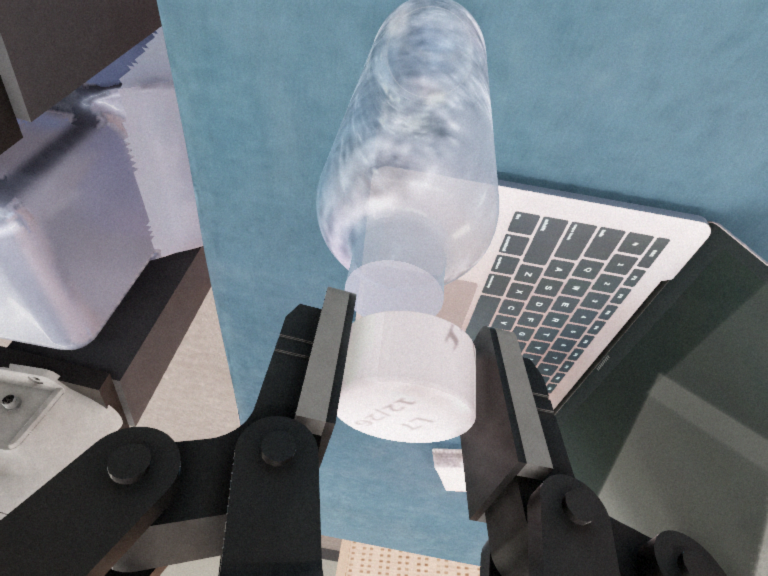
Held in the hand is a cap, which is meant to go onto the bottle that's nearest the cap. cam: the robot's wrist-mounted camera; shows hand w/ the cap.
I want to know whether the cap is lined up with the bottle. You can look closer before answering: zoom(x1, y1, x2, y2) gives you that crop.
zoom(320, 230, 570, 480)
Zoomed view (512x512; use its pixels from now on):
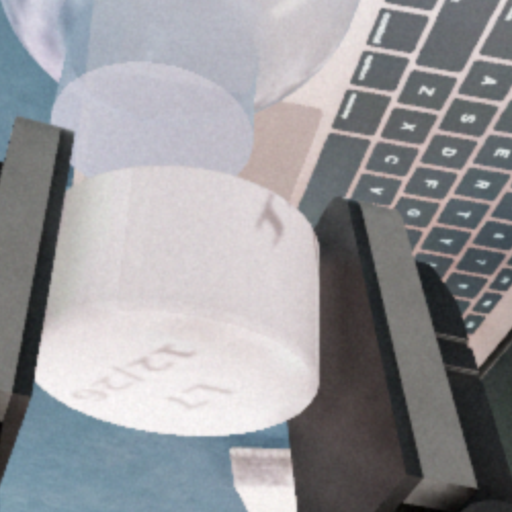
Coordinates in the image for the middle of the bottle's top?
[150, 135]
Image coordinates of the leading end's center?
[179, 244]
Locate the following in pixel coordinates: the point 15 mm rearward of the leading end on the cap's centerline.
[167, 363]
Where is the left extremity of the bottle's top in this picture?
[49, 121]
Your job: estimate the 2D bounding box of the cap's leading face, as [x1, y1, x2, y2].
[45, 163, 318, 309]
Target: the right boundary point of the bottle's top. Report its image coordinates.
[252, 150]
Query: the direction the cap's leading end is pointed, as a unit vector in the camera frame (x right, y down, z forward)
[0.12, -0.78, 0.62]
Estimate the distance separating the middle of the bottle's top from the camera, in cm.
12.0 cm
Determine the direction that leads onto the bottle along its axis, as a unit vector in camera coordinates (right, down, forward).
[0.14, -0.73, 0.67]
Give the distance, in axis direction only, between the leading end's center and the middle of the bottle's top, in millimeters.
15.0 mm
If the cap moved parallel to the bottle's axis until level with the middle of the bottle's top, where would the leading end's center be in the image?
[191, 149]
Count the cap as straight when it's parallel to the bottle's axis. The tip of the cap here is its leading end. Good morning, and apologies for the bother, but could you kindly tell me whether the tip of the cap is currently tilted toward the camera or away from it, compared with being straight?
Toward
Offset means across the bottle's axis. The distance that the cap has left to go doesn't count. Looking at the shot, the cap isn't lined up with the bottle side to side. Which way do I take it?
Left
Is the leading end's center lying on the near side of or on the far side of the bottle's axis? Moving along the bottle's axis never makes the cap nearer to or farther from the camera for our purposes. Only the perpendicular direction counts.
Far side
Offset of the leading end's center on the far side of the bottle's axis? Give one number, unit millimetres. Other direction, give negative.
1.5
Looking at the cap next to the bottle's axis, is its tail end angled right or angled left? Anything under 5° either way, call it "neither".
neither
